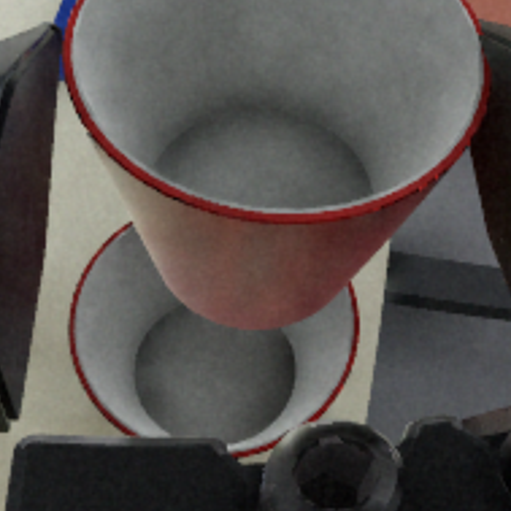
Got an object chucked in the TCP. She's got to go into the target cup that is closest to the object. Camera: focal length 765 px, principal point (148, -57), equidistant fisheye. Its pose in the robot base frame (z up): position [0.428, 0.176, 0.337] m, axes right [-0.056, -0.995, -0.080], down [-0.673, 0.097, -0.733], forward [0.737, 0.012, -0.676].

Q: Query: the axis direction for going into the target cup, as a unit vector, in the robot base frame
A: [0.00, 0.00, -1.00]
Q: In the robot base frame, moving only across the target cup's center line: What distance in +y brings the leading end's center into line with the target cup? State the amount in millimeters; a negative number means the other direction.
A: +8.1
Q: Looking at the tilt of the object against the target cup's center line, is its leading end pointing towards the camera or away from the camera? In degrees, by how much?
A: Towards, 5°
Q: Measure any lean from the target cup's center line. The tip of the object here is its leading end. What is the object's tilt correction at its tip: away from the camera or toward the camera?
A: The tip needs 5° away from the camera.
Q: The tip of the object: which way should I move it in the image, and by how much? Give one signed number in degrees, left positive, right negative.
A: -2°
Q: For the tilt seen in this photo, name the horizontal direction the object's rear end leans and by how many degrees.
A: Right, 2°
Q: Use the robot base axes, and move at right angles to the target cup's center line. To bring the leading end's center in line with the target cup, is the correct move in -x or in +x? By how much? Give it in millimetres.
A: -x, 8.8 mm
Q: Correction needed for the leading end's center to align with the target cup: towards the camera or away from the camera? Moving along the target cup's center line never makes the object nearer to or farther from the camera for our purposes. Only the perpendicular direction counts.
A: Towards
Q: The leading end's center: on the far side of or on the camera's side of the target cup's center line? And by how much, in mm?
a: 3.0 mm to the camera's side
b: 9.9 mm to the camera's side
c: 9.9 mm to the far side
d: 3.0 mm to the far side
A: c
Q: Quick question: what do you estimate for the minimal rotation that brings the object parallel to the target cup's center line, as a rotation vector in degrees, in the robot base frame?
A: [-3, -4, 0]
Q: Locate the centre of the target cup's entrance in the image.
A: (213, 320)
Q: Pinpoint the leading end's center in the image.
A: (255, 238)
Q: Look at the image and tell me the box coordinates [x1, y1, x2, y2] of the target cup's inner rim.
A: [78, 202, 349, 451]
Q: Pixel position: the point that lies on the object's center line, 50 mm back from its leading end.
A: (280, 35)
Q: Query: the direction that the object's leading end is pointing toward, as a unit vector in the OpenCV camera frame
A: [0.04, 0.79, 0.62]
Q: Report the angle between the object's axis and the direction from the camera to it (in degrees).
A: 30°
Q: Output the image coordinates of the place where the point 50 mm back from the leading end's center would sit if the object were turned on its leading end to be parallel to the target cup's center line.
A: (268, 60)
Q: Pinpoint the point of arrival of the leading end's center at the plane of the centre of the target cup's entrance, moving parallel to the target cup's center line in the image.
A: (252, 272)
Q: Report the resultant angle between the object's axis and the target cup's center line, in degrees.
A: 5°
